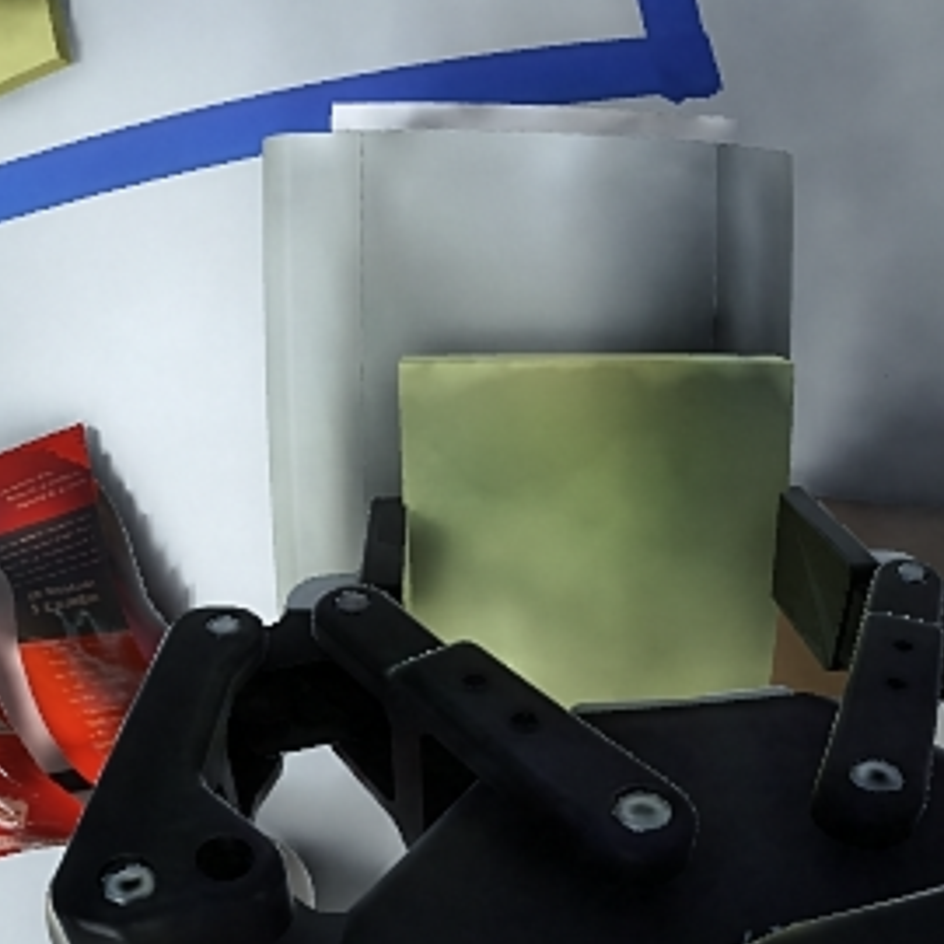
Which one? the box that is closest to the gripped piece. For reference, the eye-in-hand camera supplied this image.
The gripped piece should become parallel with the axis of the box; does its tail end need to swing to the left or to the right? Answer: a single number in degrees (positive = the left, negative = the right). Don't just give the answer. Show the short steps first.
Leading end at (595, 540)
10 mm back along its center line: (604, 555)
If it were straight, that would be at (605, 555)
The difference has a component of 0.6 px to the left
At about 5.03 px/mm, that's 0.6 / 5.03 = 0.1 mm
Its tail end leans asin(0.1 / 10) = 1° that way, so its leading end points to the right
Answer: -1
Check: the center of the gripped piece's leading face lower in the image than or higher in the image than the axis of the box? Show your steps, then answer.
Leading end at (595, 540), box at (538, 399)
Gap along the axis ≈ 4.5 mm
Pushed straight on, it lands at (590, 534)
Its miss has a component of 135.3 px toward the bottom of the picture
Scale that way ≈ 4.76 px/mm
Offset = 135.3 / 4.76 = 28.4 mm
Answer: lower
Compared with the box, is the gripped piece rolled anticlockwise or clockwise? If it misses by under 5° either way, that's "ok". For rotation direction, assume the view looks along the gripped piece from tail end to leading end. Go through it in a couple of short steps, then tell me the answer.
Across its leading end, its midline runs from (405, 544) to (769, 533)
Matched to the box, that would run from (405, 541) to (769, 535)
So it's rolled about 1° anticlockwise
Answer: ok
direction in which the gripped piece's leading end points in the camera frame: [-0.03, -0.17, 0.98]
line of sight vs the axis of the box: 11°
